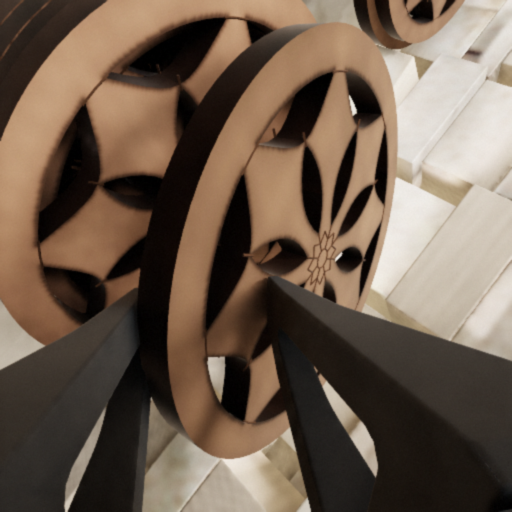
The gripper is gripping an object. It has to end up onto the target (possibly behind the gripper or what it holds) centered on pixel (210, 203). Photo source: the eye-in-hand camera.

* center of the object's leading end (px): (297, 250)
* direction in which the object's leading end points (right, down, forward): [-0.81, -0.27, 0.53]
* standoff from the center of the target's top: 30.0 mm
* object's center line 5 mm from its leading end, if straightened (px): (308, 258)
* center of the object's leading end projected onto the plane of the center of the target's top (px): (238, 210)
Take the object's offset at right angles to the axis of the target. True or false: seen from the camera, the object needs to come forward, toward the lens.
True
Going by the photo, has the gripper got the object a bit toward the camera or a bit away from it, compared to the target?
A bit away from the camera, 16.2 mm.
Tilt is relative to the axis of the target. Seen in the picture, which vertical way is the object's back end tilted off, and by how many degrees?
Up, 16°
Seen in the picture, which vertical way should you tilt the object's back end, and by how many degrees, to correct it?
Down, 16°
